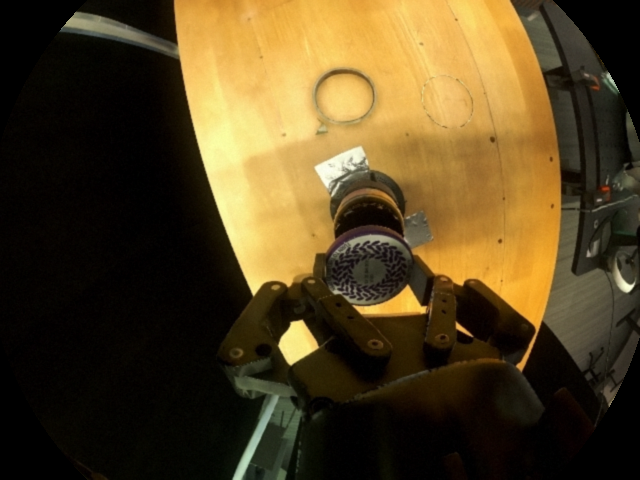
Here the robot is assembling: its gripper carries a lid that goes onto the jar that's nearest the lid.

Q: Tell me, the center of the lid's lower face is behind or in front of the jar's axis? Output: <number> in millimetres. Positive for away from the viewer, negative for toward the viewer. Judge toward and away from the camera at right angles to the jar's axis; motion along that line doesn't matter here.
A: +7.1

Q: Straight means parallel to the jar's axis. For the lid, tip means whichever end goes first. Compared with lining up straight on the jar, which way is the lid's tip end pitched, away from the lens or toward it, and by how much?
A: Toward the lens, 9°

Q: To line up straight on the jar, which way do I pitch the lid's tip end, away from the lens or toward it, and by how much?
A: Away from the lens, 9°

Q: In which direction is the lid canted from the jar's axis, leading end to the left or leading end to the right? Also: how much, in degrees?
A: left, 8 deg

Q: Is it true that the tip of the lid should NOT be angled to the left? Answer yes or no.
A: yes

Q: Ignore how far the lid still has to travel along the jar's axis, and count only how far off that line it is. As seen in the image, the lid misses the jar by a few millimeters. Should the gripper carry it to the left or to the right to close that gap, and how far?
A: To the right, 1.8 mm
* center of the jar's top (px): (369, 241)
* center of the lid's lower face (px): (367, 265)
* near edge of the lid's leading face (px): (367, 225)
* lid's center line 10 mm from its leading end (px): (369, 273)
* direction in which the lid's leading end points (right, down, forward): [0.03, -0.49, 0.87]
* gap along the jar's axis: 31.3 mm
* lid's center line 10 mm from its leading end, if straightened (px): (367, 272)
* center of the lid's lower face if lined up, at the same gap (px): (370, 256)
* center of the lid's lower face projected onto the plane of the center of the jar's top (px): (367, 249)
